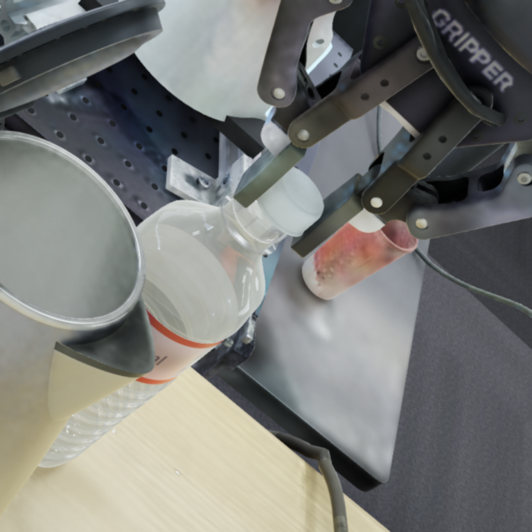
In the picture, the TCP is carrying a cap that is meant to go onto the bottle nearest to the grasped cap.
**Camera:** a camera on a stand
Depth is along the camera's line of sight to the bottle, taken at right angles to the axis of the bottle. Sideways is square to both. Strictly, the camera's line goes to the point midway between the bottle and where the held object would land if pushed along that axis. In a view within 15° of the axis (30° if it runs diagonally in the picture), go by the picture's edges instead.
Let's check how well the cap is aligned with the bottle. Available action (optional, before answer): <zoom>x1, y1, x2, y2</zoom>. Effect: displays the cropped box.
<zoom>220, 170, 330, 280</zoom>
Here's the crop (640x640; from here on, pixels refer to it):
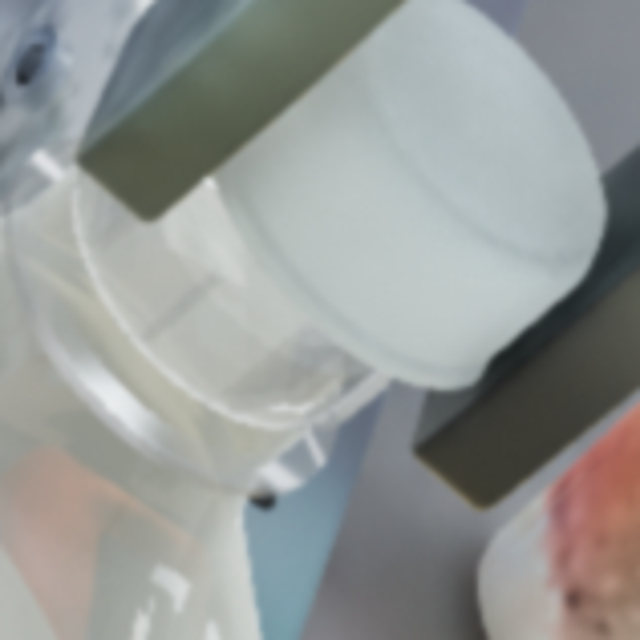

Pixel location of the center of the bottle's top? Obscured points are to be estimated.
(277, 225)

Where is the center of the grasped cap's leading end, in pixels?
(357, 219)

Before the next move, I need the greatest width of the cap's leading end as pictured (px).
409 px

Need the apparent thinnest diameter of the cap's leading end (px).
210 px

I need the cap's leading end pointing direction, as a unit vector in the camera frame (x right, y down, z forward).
[-0.65, 0.52, 0.55]

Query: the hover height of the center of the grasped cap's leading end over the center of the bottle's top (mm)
6.1 mm

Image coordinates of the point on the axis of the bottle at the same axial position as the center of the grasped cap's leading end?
(333, 177)

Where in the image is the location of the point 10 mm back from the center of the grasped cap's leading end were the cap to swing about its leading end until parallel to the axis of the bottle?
(451, 138)

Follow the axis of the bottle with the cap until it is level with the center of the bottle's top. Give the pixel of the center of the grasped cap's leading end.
(301, 267)
